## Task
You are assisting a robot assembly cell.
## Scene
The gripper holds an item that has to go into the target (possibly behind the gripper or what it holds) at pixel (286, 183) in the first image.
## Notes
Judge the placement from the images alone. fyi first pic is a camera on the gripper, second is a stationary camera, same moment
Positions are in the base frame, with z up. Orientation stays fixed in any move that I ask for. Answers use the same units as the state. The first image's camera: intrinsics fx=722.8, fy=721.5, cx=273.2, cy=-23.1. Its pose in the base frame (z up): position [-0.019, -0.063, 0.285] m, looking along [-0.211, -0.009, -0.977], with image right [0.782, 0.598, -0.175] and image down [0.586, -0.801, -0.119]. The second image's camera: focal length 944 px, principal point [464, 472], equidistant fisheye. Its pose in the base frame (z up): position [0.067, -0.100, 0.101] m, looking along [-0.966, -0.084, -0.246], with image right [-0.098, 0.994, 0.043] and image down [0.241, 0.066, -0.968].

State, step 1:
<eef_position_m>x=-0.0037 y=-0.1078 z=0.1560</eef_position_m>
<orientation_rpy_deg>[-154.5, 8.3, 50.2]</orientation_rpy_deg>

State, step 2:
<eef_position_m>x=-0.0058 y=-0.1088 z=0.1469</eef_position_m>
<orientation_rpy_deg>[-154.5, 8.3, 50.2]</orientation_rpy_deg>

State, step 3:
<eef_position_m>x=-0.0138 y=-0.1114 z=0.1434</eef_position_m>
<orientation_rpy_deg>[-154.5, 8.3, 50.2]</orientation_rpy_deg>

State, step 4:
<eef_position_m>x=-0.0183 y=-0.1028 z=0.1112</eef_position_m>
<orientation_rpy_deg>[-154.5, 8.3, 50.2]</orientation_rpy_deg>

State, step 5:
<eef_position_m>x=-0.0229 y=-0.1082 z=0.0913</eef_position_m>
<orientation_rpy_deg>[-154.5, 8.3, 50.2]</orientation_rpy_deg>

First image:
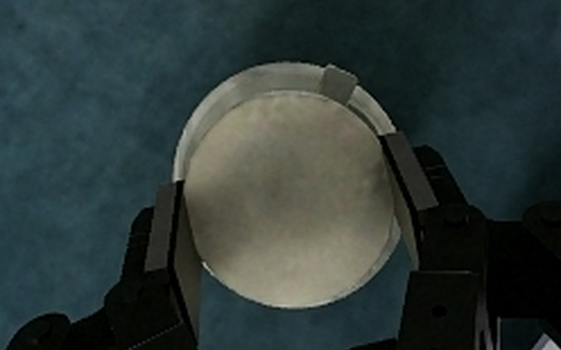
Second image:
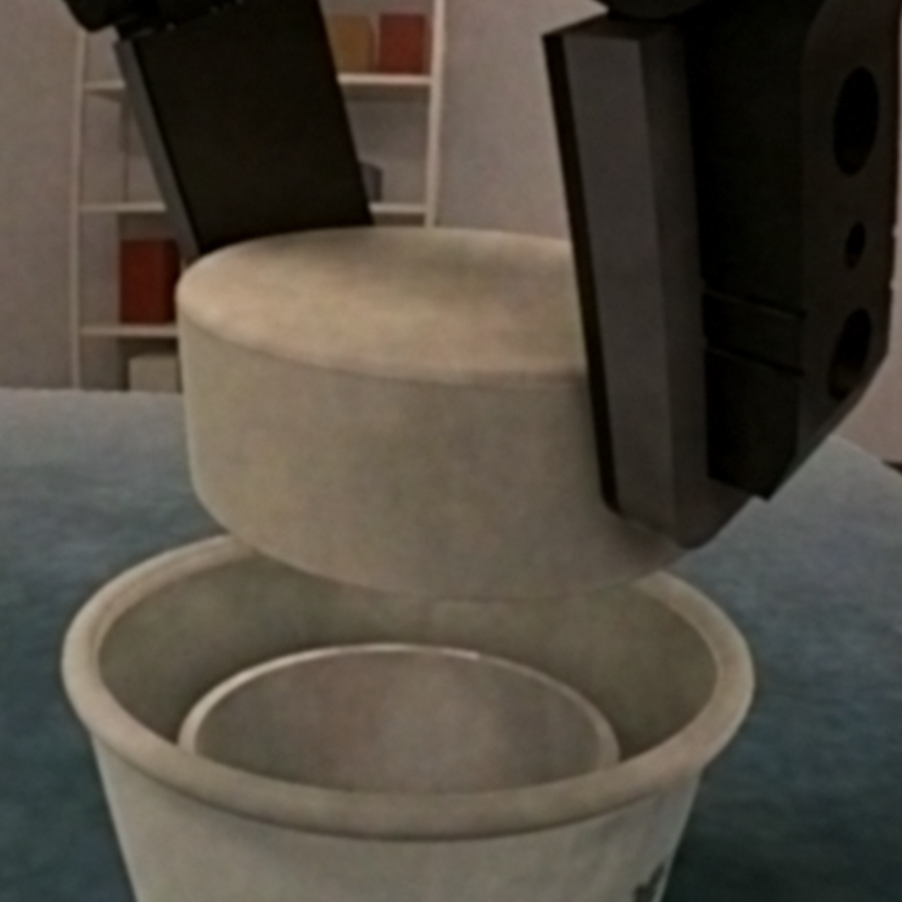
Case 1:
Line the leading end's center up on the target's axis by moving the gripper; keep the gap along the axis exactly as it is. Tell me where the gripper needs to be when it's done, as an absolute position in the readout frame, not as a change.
x=-0.0235 y=-0.1127 z=0.0913

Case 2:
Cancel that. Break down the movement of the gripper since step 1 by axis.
x=-0.0192 y=-0.0004 z=-0.0647

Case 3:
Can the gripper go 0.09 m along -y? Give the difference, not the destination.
x=0.0000 y=-0.0900 z=0.0000

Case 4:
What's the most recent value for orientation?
[-154.5, 8.3, 50.2]
